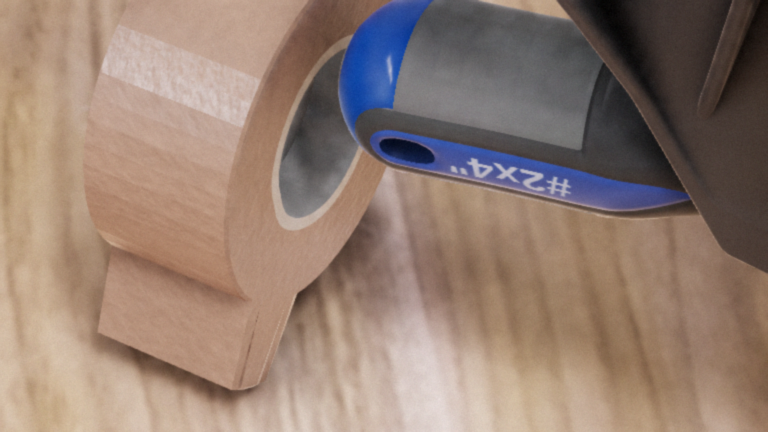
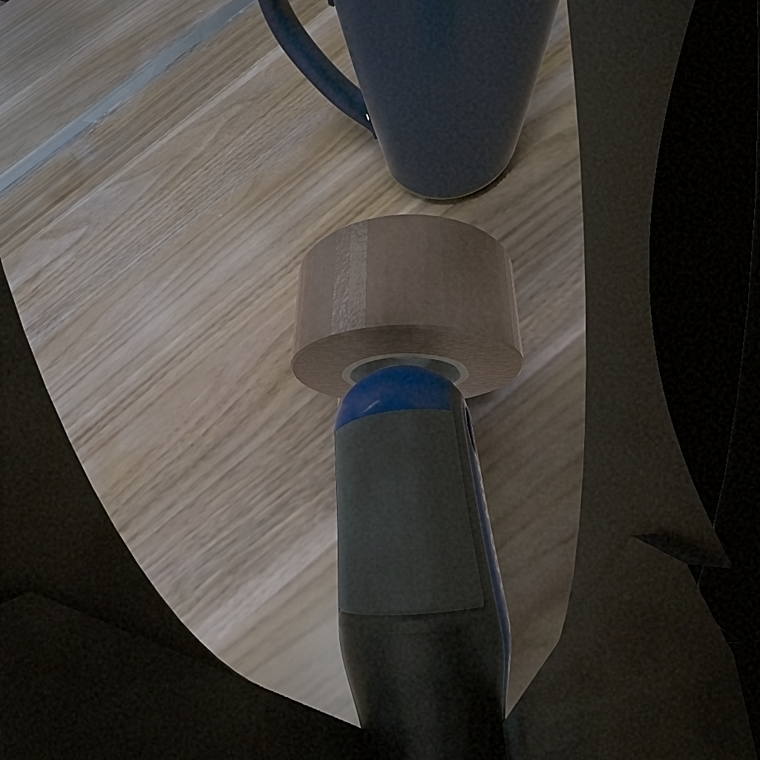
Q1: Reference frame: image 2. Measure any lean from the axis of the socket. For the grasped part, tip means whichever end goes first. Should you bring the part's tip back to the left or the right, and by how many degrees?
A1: The right, 5°

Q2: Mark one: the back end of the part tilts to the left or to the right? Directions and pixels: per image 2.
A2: right

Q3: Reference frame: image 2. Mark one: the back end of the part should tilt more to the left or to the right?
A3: left

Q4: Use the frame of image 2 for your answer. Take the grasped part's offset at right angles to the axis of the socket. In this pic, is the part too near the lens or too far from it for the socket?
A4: Too near

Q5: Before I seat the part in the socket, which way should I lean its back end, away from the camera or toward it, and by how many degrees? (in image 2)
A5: Away from the camera, by 7 degrees.

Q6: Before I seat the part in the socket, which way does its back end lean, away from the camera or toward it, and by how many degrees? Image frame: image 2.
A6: Toward the camera, by 7 degrees.

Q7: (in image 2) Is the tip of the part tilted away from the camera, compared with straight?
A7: Yes

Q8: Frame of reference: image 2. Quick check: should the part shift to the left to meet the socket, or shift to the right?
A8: It should shift to the right.

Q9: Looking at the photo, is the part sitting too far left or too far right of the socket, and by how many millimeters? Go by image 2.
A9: Too far left, 2 mm
